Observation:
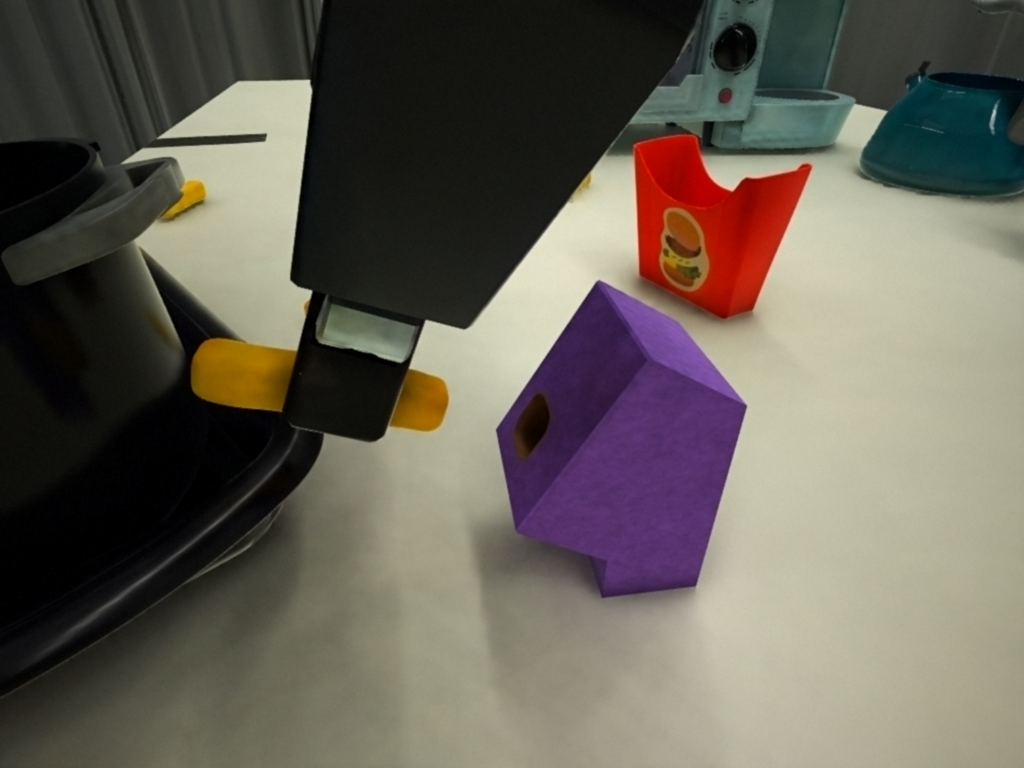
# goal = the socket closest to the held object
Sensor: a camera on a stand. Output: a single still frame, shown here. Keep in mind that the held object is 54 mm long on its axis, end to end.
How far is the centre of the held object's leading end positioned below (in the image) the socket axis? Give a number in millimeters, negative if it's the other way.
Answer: 2.9
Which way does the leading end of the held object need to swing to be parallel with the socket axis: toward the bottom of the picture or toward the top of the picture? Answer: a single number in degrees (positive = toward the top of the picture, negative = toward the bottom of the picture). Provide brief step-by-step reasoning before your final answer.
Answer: Leading end at (445, 405)
50 mm back along its center line: (215, 369)
If it were straight, that would be at (224, 321)
The difference has a component of 50.3 px toward the bottom of the picture
At about 4.85 px/mm, that's 50.3 / 4.85 = 10.4 mm
Its back end leans asin(10.4 / 50) = 12° that way, so its leading end points toward the top of the picture
Final answer: -12
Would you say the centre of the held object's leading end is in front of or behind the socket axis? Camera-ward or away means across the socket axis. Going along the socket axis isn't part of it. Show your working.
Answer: Leading end at (445, 405), socket at (531, 425)
Gap along the axis ≈ 20.7 mm
Pushed straight in, it lands at (520, 433)
Its miss has a component of 7.2 px away from the viewer
Scale that way ≈ 1.75 px/mm
Offset = 7.2 / 1.75 = 4.1 mm
Final answer: behind
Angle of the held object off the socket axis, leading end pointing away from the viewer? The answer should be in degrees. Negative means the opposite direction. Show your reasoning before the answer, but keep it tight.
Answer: If it were straight, the held object would be seen about 73° from end-on
It's seen about 81° from end-on
Its back end leans 81 - 73 = 8° away from the viewer, so its leading end points toward the viewer
Final answer: -8
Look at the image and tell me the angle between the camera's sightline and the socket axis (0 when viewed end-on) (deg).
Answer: 64°
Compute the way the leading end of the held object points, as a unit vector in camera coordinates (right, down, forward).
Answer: [0.95, 0.16, 0.26]
